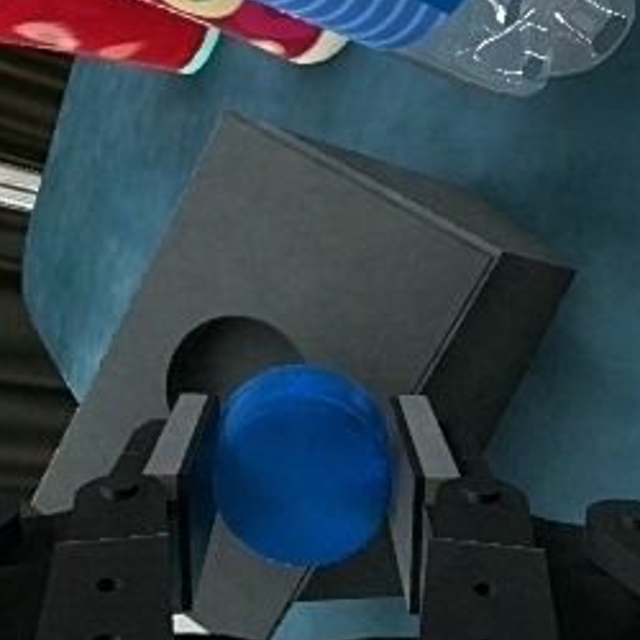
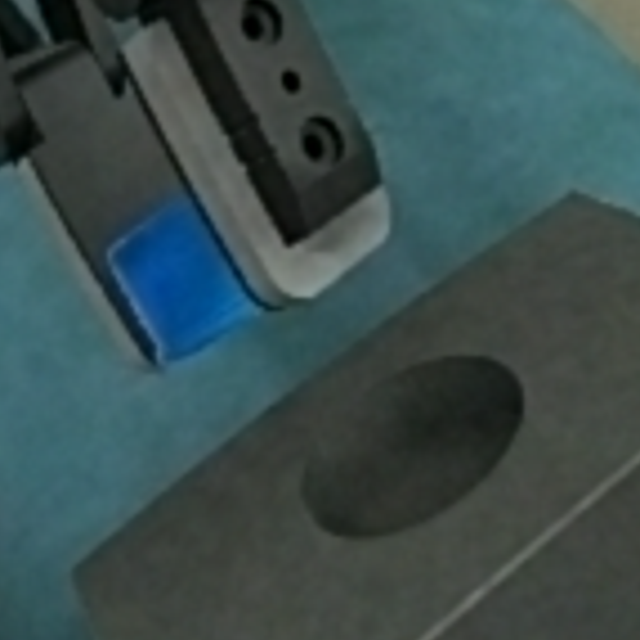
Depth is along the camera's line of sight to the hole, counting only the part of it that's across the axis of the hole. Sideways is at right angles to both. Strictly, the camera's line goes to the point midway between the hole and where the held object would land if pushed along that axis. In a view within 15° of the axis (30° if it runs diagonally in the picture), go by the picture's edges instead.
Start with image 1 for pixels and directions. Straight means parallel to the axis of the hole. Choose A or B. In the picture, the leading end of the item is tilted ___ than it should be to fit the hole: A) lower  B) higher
B
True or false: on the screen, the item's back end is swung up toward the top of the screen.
False
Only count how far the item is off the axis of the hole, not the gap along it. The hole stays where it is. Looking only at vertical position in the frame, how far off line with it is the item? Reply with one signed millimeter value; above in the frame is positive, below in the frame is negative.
-4.6 mm
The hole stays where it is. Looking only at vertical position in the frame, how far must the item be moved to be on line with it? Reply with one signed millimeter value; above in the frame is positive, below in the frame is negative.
+4.6 mm
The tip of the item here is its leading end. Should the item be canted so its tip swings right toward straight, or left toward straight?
Right
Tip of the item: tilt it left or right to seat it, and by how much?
Right by 16°
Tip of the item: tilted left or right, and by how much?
Left by 16°
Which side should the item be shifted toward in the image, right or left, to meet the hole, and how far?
Left, 20.4 mm
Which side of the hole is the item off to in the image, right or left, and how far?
Right, 20.4 mm
